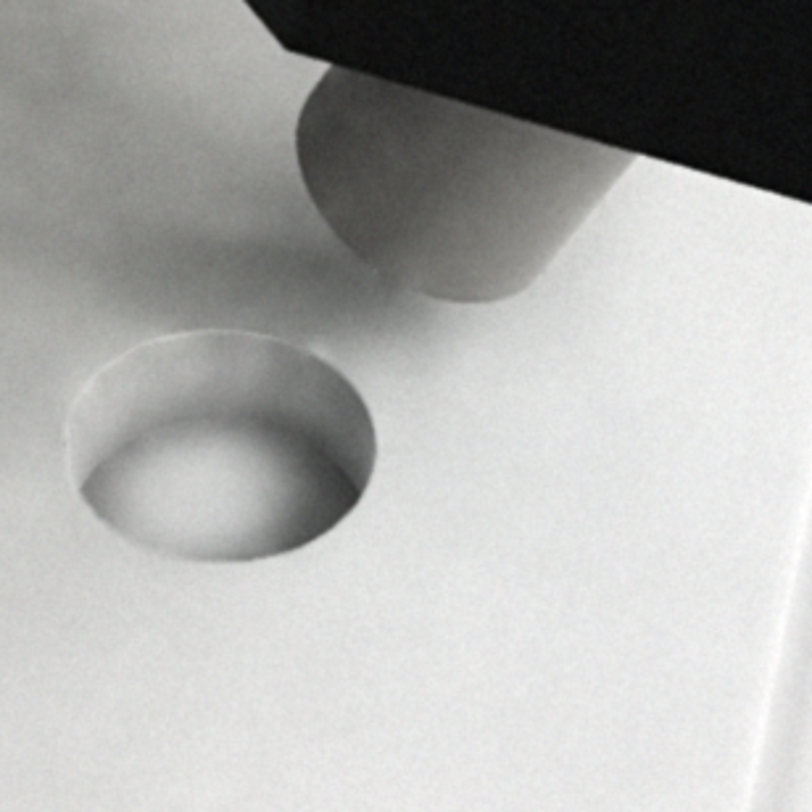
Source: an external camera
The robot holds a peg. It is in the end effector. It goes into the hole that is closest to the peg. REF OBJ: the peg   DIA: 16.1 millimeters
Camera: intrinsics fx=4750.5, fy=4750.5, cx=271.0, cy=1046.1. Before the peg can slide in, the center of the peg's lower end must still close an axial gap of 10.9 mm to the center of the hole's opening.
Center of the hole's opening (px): (220, 442)
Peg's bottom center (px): (423, 187)
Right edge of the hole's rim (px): (375, 448)
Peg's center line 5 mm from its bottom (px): (465, 132)
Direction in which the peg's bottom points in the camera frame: [-0.43, 0.45, 0.78]
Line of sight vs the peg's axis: 48°
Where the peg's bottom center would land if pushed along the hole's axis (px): (414, 325)
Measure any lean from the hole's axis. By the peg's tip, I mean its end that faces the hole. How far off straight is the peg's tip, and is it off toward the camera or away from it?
4°, away from the camera
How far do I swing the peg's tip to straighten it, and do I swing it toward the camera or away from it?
4°, toward the camera
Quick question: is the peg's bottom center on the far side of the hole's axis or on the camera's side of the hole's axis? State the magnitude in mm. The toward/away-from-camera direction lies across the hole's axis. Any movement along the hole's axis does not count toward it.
Far side, 9 mm
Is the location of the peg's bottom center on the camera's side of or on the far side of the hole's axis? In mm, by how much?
Far side, 9 mm
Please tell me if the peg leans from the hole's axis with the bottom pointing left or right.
Left
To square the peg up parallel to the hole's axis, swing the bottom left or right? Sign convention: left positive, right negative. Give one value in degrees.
-25
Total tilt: 25°
